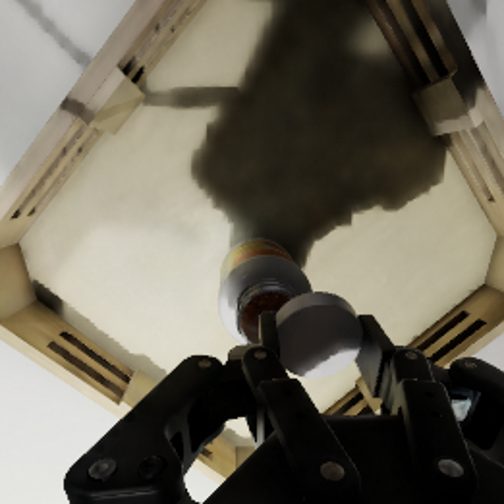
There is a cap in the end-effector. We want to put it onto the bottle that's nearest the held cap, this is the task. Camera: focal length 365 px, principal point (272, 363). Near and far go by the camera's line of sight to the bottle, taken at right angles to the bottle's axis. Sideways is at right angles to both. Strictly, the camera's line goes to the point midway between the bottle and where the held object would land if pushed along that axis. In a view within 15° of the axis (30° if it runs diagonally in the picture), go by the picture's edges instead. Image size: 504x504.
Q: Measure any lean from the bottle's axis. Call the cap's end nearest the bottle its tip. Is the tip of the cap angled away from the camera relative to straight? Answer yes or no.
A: no
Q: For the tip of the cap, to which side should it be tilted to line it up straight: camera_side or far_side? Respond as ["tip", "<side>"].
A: ["tip", "far_side"]
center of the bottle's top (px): (271, 321)
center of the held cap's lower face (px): (314, 330)
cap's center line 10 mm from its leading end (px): (317, 343)
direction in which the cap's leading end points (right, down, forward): [-0.04, -0.62, 0.78]
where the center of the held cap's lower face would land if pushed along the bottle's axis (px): (305, 314)
